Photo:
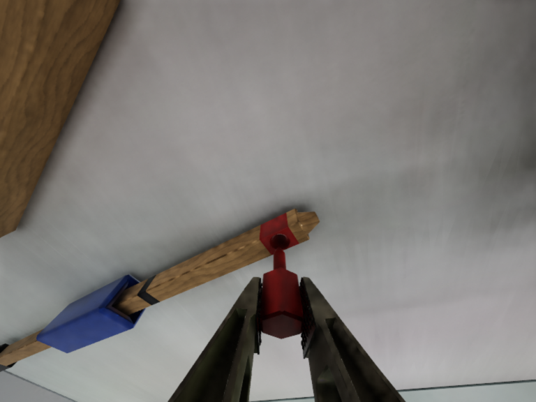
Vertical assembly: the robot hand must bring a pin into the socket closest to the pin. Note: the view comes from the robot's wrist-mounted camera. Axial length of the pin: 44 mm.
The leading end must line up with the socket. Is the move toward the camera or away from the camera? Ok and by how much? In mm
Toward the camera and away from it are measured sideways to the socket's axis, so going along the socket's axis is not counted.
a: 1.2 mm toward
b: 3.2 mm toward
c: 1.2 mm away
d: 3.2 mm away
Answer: b
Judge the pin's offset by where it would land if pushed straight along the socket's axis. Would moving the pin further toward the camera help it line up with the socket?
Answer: Yes
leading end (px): (279, 248)
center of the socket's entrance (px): (279, 241)
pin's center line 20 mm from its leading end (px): (280, 276)
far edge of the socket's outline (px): (280, 248)
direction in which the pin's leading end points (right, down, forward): [0.03, -0.46, 0.89]
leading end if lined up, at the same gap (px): (279, 244)
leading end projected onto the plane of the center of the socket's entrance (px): (278, 245)
